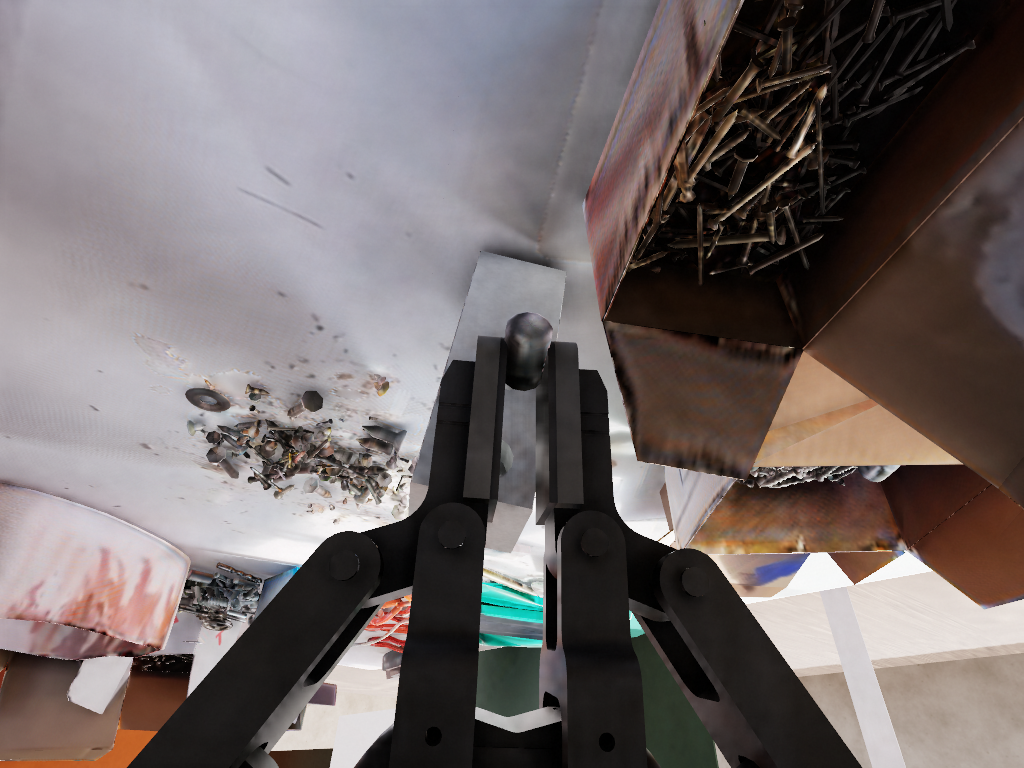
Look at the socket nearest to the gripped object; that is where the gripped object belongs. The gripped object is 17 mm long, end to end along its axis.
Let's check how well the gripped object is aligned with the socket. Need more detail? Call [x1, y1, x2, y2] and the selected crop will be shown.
[400, 270, 640, 510]
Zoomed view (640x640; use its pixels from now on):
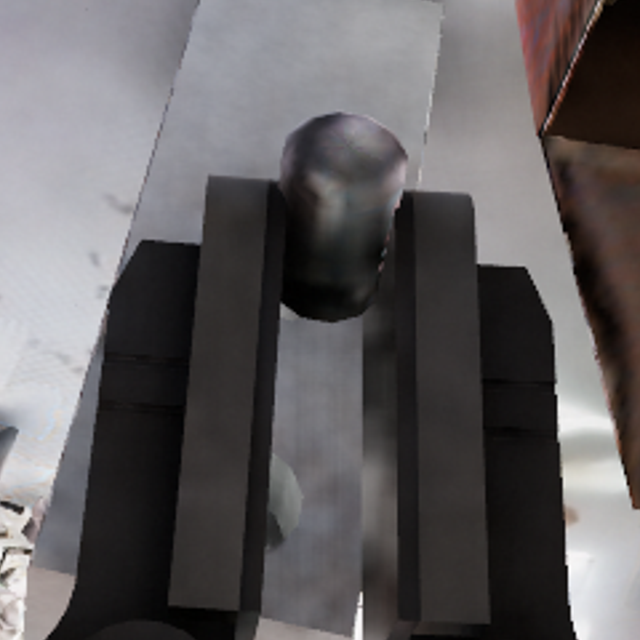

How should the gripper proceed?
Tilt the gripped object's back end 5 deg right, pivoting on its leading end. Shift the gripped object 1.6 mm left and 9.8 mm toward the camera. Then slide it straight in.
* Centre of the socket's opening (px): (240, 496)
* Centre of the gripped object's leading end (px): (325, 275)
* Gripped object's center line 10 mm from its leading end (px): (337, 204)
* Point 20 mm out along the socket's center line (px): (272, 388)
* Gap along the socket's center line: 25.1 mm
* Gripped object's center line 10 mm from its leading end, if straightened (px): (347, 204)
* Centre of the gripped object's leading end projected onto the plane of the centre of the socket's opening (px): (279, 420)
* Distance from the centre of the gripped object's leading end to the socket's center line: 10.0 mm
